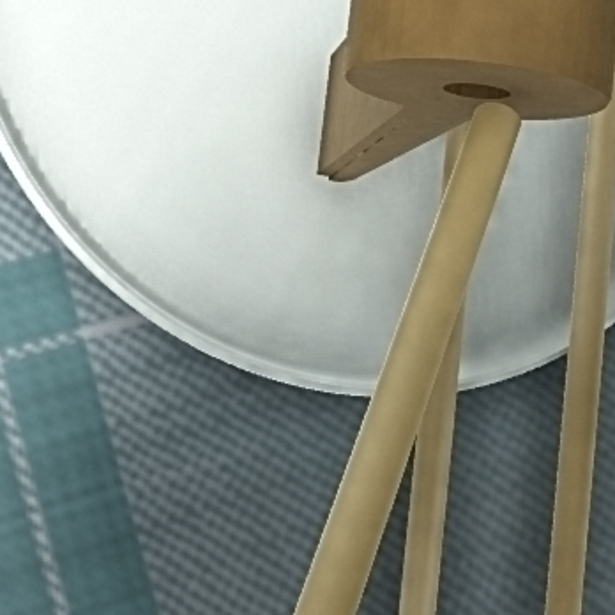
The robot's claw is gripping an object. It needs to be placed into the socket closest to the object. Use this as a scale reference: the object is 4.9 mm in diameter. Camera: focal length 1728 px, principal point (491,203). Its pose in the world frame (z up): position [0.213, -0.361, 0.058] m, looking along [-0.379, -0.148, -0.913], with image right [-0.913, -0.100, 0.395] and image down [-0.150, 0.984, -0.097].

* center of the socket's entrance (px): (476,91)
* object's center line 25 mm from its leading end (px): (427,320)
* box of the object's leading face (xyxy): [476, 98, 522, 128]
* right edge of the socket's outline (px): (510,94)
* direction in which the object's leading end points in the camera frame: [0.27, -0.81, 0.52]
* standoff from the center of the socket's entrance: 2.1 mm
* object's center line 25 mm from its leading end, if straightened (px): (474,357)
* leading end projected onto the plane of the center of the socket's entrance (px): (501,93)
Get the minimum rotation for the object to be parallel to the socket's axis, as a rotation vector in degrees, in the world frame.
[-17, 0, 19]
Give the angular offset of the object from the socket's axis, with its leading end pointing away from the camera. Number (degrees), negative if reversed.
+23
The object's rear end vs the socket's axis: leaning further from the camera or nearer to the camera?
nearer
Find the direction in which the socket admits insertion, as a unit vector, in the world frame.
[0.00, -1.00, 0.00]
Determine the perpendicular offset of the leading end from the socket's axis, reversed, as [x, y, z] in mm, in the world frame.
[2.4, 0.0, -0.9]
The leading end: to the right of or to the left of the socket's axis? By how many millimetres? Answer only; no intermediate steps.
2.6 mm right
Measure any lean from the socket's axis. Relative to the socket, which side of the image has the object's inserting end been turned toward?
Right
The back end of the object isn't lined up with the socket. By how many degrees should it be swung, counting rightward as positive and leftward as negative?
+11°
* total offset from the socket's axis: 2.6 mm
